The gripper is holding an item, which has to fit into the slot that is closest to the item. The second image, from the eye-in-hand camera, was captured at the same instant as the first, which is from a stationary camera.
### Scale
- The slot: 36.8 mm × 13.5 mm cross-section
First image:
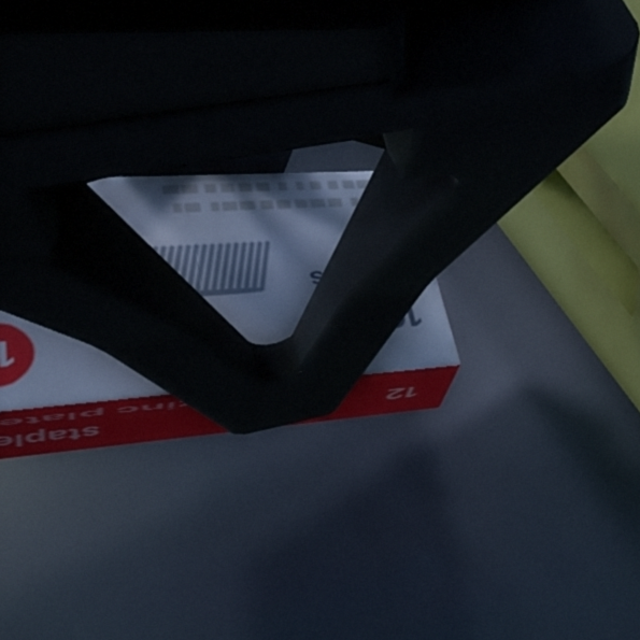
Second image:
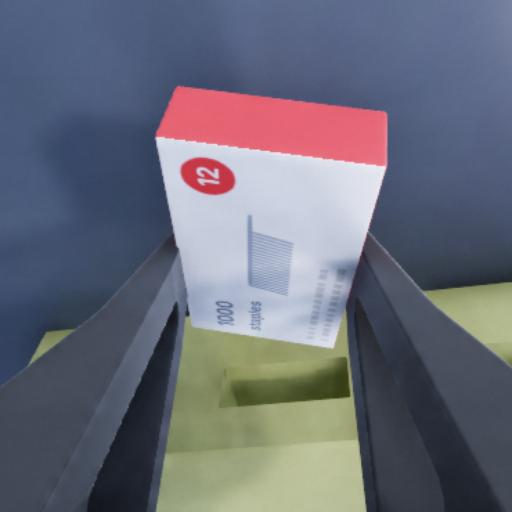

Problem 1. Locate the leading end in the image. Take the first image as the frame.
(423, 285)
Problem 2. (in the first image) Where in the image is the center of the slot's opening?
(572, 215)
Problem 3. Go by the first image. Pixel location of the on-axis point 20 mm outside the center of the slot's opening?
(464, 267)
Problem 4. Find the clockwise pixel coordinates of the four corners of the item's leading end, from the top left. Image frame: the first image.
(406, 169), (462, 365), (440, 408), (389, 218)
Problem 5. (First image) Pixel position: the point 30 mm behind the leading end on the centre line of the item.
(223, 299)
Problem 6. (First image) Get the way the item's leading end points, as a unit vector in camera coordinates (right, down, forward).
[0.91, -0.05, 0.42]
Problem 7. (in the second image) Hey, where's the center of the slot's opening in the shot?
(284, 381)
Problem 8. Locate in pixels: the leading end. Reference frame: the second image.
(266, 314)
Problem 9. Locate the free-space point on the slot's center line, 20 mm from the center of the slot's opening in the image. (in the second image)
(271, 333)
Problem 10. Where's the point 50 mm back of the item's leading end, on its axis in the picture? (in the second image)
(271, 191)
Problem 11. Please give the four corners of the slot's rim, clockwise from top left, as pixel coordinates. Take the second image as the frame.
(224, 368), (346, 356), (350, 397), (218, 408)
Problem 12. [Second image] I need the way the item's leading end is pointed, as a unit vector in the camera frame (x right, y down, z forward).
[-0.04, 0.66, 0.75]
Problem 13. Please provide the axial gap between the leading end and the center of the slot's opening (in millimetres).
27.2 mm
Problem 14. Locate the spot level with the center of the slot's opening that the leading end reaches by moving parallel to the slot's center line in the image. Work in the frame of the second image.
(284, 382)
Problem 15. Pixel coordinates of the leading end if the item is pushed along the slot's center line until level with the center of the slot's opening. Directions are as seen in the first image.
(572, 214)
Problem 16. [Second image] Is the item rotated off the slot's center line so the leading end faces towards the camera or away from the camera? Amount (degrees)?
Away, 20°
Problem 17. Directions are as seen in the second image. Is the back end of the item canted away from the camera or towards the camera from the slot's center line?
Towards
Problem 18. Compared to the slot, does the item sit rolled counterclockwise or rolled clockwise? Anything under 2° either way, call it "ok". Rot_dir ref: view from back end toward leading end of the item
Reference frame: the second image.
Clockwise
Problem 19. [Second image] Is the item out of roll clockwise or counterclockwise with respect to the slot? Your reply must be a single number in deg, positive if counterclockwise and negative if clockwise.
-7
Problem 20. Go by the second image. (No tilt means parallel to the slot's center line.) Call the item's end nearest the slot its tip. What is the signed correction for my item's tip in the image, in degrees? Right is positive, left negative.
8°
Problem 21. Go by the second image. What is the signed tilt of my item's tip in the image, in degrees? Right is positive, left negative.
-8°
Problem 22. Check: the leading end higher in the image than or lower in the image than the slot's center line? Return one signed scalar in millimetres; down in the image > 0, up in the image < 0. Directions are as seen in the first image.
-0.1
